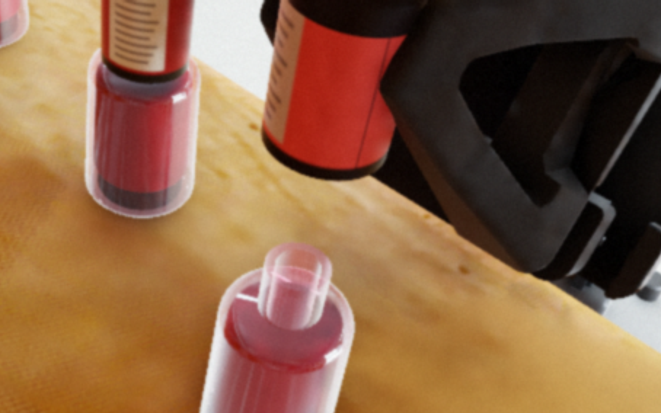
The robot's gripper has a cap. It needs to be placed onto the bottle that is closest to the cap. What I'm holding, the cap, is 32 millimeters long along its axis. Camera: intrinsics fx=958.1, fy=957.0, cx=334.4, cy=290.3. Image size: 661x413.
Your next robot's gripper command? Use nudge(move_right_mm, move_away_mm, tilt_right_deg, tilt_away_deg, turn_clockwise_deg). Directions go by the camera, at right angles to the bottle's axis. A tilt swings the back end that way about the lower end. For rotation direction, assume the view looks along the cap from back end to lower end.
nudge(0.3, -0.5, 0, -2, 0)

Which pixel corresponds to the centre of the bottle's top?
[298, 266]

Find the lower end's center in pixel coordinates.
[324, 140]

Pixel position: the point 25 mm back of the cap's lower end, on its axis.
[354, 6]

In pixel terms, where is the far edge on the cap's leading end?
[332, 105]

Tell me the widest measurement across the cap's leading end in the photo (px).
128 px

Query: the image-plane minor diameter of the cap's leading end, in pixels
75 px

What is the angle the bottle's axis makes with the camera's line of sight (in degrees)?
45.2 degrees

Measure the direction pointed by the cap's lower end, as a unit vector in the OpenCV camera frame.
[-0.19, 0.70, 0.69]

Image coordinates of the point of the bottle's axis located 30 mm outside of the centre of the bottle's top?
[325, 142]

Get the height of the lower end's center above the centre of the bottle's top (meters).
0.0301 m

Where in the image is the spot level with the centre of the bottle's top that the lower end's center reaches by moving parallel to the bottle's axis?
[297, 263]

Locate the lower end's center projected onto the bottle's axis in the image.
[325, 142]
